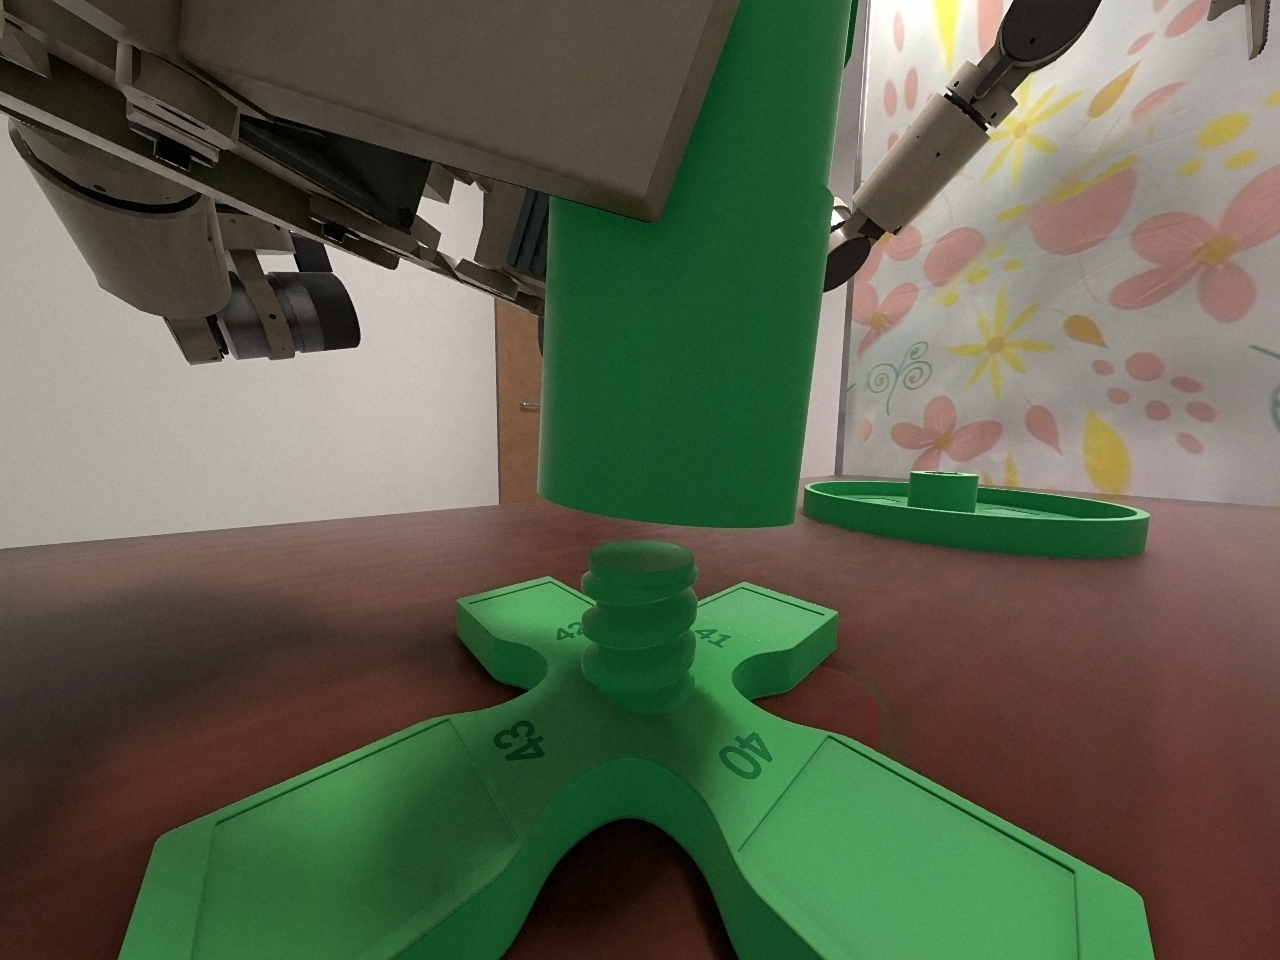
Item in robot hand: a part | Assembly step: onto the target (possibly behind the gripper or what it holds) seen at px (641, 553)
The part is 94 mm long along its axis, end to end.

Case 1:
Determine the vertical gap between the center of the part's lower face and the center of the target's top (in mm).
14.1 mm

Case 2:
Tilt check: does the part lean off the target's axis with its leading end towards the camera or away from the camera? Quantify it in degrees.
away, 1°

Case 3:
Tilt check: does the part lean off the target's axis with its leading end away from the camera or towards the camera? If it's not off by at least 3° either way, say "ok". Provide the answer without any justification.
ok

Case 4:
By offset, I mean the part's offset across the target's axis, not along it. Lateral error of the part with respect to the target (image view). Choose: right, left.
Right

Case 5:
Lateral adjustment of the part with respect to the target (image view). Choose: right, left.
Left

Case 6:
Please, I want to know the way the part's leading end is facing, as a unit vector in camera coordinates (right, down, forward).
[-0.07, 0.99, 0.12]

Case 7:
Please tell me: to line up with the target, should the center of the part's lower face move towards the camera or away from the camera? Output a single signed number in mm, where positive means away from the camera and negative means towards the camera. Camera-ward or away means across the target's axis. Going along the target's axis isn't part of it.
14.0

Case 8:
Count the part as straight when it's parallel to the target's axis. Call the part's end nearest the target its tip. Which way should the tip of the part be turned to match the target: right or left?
Right

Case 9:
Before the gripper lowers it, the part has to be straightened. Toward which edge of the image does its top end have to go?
Left

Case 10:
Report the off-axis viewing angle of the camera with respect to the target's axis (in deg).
73°

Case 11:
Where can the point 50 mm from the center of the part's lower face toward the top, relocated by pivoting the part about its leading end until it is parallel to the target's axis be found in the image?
(678, 162)

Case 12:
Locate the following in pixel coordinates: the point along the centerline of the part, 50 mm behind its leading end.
(699, 160)

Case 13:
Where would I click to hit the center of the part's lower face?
(670, 495)
